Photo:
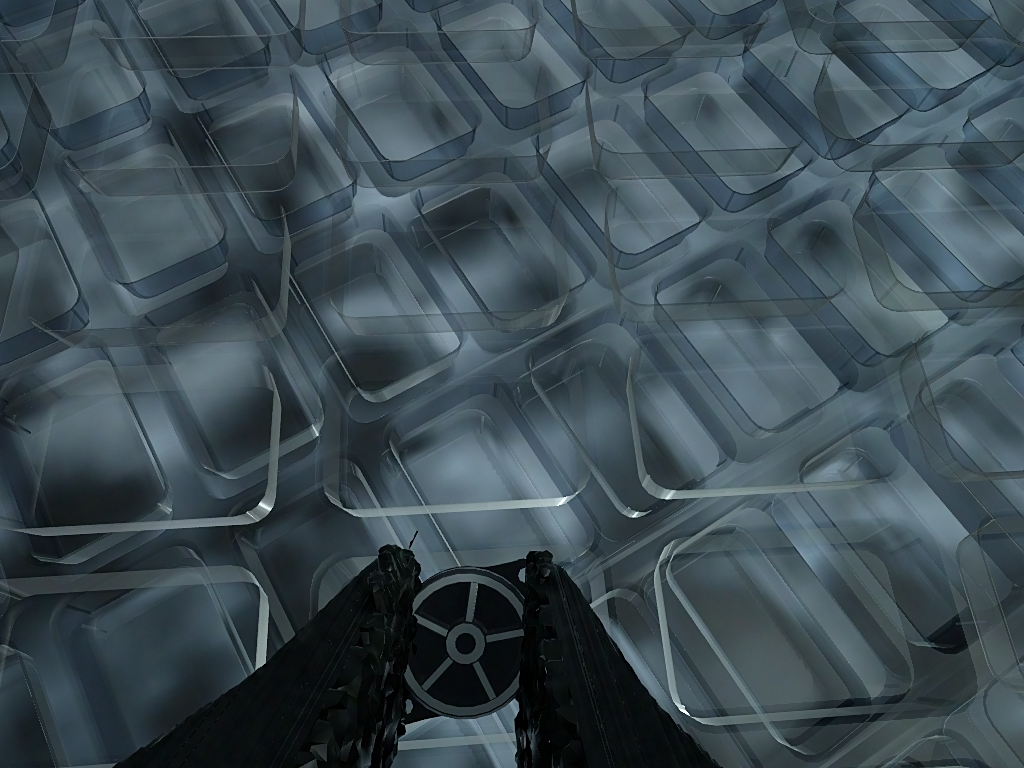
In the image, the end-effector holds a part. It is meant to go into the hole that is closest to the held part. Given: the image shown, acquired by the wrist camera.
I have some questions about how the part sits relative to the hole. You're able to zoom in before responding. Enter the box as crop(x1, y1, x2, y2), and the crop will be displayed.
crop(100, 148, 720, 768)
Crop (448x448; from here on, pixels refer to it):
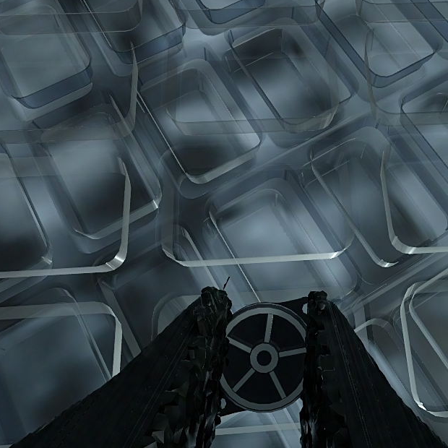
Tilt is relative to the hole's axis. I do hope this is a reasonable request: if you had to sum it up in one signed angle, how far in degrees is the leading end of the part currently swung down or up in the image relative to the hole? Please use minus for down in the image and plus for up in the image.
+12°
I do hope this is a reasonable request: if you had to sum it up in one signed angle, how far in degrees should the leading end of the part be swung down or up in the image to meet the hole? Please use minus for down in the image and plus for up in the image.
-12°
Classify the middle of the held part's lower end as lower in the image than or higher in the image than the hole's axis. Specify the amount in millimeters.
0 mm
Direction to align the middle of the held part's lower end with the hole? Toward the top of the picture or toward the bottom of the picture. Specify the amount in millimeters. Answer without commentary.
0 mm
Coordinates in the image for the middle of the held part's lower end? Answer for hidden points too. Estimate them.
[265, 353]
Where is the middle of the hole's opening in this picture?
[263, 357]
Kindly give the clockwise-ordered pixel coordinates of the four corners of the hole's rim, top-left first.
[156, 295], [362, 282], [379, 423], [151, 442]
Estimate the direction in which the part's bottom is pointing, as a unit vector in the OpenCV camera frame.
[-0.03, 0.21, 0.98]
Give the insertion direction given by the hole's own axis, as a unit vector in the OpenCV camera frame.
[-0.03, 0.41, 0.91]
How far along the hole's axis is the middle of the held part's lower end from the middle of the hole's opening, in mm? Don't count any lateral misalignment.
Hard to tell from nearly end-on: about 0 to 11 mm. A look from the side would settle it.
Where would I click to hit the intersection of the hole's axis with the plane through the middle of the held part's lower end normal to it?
[263, 355]
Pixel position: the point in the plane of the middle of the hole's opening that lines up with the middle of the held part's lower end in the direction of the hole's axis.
[265, 354]
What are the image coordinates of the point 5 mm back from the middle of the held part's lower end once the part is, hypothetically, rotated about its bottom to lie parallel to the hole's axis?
[264, 350]
